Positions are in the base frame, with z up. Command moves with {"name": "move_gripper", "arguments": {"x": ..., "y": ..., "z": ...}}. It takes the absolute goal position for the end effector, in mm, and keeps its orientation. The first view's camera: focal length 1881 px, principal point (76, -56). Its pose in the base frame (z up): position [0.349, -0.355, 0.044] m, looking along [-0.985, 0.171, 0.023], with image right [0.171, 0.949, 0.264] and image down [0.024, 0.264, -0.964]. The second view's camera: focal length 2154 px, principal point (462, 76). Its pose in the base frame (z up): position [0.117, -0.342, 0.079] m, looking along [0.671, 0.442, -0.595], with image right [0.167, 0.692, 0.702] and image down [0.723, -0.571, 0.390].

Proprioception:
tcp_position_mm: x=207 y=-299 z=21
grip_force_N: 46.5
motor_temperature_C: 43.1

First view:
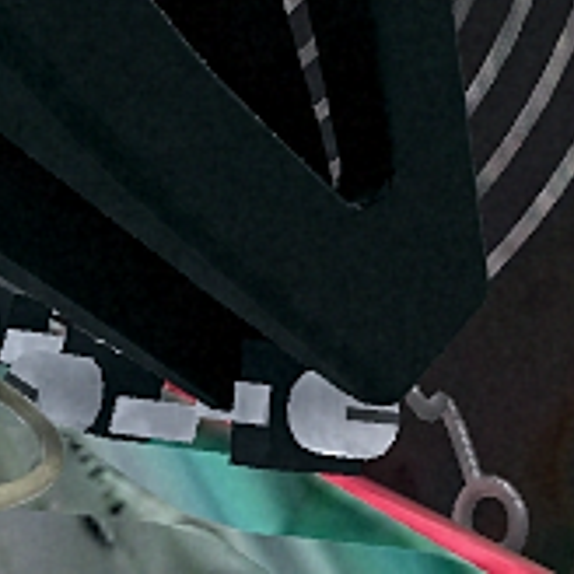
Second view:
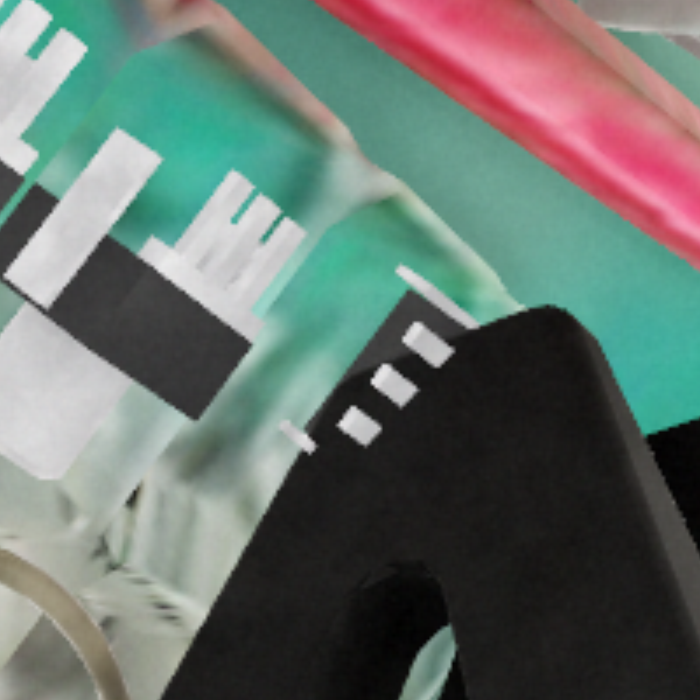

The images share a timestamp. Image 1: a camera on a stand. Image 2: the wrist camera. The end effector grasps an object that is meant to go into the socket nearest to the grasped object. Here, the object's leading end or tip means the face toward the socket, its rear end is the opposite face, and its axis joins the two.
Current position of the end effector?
x=207 y=-299 z=21

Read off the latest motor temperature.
43.1 C
